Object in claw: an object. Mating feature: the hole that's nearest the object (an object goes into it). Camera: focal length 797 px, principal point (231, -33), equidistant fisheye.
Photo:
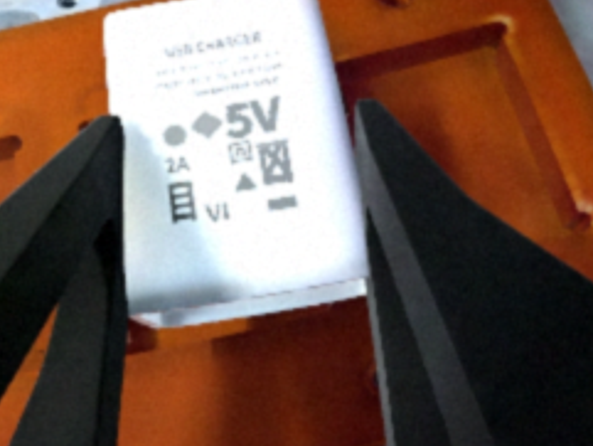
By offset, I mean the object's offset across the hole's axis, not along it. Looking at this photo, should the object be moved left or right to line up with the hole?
It should be moved left.

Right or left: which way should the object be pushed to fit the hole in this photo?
It should be pushed to the left.

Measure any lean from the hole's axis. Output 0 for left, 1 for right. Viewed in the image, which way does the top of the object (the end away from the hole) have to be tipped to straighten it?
1

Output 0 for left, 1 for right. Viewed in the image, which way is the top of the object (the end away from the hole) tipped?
0

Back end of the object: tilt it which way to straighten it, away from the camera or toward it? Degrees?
Away from the camera, 6°

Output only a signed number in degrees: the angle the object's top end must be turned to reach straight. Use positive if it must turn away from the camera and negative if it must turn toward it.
6

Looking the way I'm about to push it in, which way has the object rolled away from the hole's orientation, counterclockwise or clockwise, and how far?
Clockwise, 4°.
